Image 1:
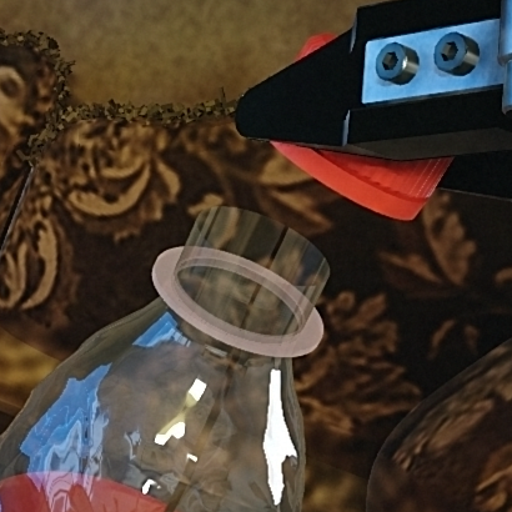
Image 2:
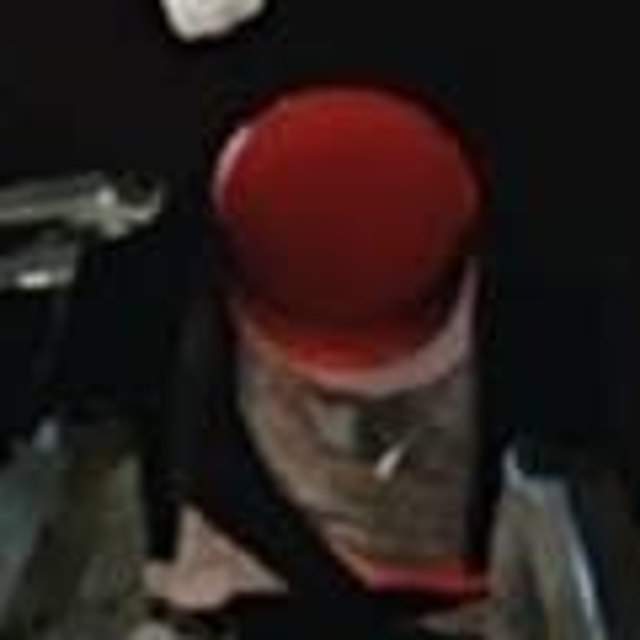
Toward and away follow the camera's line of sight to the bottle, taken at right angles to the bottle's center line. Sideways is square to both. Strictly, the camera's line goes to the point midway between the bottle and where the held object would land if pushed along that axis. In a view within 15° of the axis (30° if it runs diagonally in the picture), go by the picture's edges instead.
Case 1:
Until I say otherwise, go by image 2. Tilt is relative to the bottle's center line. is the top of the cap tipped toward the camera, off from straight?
yes

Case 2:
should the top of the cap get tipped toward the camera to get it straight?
no

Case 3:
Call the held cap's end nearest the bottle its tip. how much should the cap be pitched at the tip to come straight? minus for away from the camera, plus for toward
+5°

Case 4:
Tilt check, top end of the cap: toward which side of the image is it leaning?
Right

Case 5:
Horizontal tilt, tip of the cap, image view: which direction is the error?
Left

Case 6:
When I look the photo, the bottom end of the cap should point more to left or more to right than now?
right

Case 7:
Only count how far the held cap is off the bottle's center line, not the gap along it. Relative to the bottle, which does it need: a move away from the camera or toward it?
away

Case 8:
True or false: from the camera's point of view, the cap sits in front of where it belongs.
True
